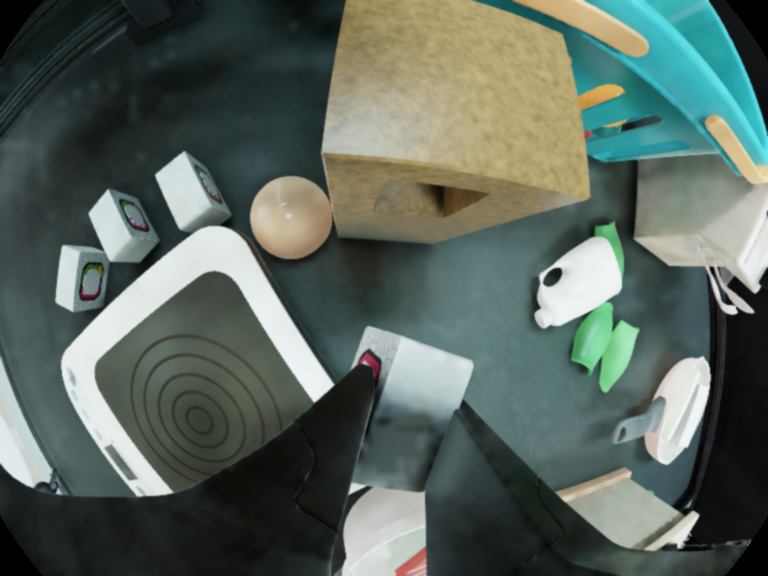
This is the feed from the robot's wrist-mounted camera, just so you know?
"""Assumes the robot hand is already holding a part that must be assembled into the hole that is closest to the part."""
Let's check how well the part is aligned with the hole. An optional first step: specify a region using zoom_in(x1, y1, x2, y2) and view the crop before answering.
zoom_in(150, 116, 610, 576)
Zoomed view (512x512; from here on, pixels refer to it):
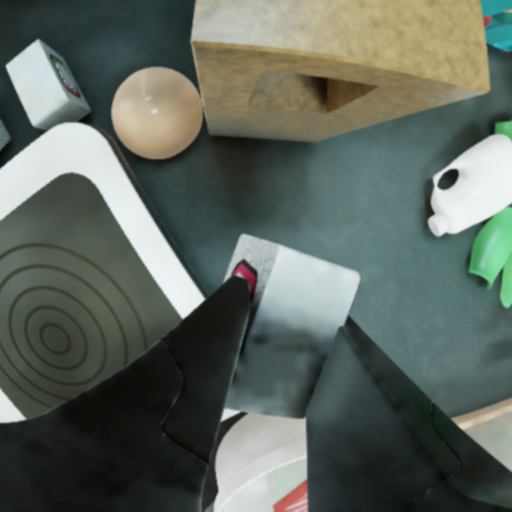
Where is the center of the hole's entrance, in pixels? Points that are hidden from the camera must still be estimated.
(303, 96)
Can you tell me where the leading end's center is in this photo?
(295, 251)
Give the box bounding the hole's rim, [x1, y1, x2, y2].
[246, 70, 382, 113]
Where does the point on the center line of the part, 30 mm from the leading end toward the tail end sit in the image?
(252, 364)
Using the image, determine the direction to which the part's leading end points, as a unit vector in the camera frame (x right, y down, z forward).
[0.34, -0.93, 0.14]
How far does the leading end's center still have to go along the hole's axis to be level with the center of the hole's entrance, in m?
0.0356 m
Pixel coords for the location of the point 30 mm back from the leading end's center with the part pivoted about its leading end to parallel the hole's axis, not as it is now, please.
(285, 360)
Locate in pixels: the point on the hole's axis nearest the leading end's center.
(293, 256)
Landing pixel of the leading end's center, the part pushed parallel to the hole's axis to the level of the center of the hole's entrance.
(303, 102)
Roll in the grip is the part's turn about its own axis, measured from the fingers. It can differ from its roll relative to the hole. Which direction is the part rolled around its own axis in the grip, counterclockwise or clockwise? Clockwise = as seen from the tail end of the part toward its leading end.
Clockwise
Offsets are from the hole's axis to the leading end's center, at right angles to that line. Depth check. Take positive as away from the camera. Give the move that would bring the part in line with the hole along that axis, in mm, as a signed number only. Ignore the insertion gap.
-5.4
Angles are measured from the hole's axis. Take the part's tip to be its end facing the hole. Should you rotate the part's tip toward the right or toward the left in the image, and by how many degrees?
Toward the left, 15°
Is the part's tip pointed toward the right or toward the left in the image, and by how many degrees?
Toward the right, 15°
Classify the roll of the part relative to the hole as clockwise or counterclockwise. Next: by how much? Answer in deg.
Clockwise, 9°
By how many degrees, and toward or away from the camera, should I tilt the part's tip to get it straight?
13 degrees, toward the camera.
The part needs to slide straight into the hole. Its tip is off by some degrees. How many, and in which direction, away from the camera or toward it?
13 degrees, away from the camera.
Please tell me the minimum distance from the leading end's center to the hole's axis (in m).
0.0054 m
